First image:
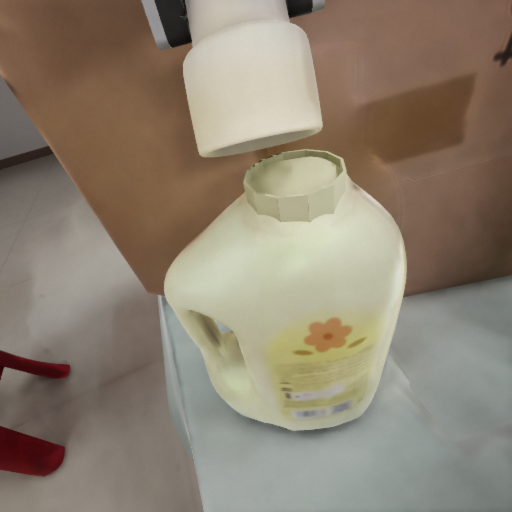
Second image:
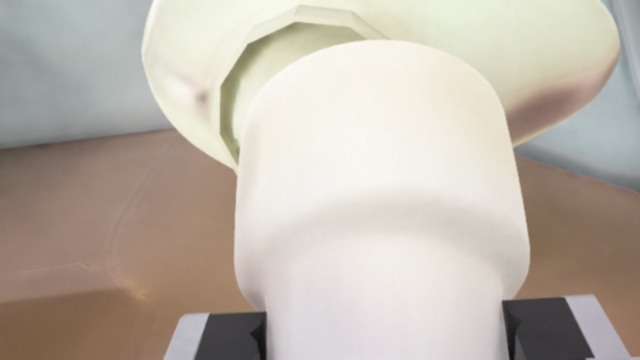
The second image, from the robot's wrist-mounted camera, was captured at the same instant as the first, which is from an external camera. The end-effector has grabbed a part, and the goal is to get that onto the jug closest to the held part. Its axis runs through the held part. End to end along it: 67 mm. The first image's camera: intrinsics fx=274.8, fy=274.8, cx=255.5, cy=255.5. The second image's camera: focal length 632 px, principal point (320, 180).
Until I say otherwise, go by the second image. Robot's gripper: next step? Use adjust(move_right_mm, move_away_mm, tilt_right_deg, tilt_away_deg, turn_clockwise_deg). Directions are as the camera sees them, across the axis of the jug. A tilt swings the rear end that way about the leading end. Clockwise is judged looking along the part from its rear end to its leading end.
adjust(-13.9, 1.7, -4, -24, 0)
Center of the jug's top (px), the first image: (293, 170)
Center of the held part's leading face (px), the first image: (260, 145)
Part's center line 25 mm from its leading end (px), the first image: (249, 85)
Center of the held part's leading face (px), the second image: (372, 141)
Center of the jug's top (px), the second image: (314, 120)
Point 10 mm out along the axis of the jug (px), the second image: (311, 134)
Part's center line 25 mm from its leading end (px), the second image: (377, 232)
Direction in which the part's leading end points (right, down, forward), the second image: [0.01, -0.76, 0.65]
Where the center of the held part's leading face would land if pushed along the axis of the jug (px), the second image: (371, 118)
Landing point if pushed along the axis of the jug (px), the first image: (265, 175)

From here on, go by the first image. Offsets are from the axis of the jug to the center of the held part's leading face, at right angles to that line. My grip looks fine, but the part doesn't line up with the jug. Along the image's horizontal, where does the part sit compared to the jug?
To the left of it.

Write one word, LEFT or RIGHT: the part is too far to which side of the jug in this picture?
LEFT
